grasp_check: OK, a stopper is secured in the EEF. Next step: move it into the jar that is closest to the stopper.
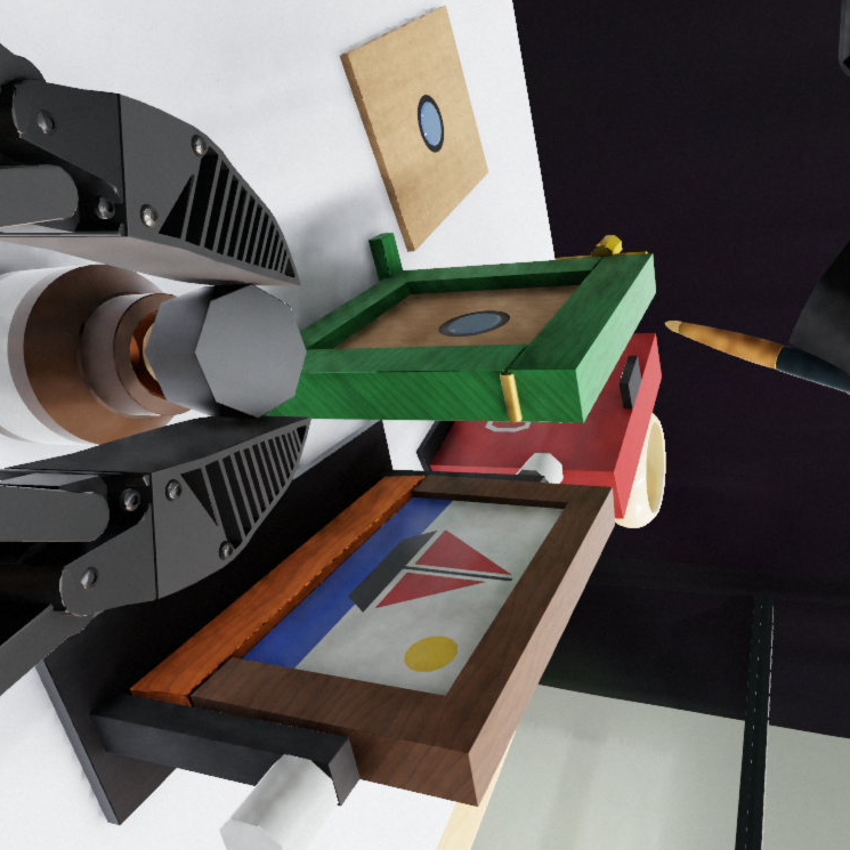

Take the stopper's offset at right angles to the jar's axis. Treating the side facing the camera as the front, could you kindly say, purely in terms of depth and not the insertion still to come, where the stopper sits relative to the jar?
In front of it

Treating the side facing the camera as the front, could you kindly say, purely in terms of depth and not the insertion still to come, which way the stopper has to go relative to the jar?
Toward the back

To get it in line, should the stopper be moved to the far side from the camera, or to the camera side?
To the far side from the camera, 10.1 mm.

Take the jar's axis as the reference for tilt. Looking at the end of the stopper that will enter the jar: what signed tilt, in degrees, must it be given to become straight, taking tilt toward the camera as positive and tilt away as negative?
7.9°

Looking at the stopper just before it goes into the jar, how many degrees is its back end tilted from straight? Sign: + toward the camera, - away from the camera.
+7.9°

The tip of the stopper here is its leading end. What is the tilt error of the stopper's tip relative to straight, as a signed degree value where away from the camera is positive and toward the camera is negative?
+7.9°
